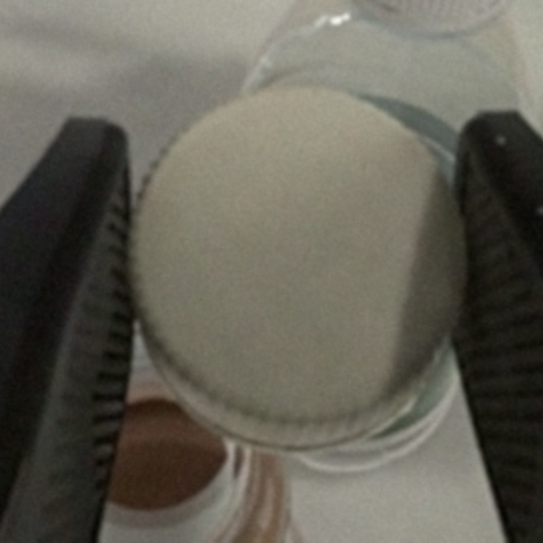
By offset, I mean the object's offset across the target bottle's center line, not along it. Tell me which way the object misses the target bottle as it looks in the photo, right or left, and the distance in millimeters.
Right, 15.0 millimeters

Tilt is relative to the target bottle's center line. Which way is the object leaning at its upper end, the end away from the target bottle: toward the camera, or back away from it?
Toward the camera

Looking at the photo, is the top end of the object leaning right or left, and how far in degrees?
Left, 2°

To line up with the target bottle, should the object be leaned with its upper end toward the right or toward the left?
Its upper end should be leaned toward the right.
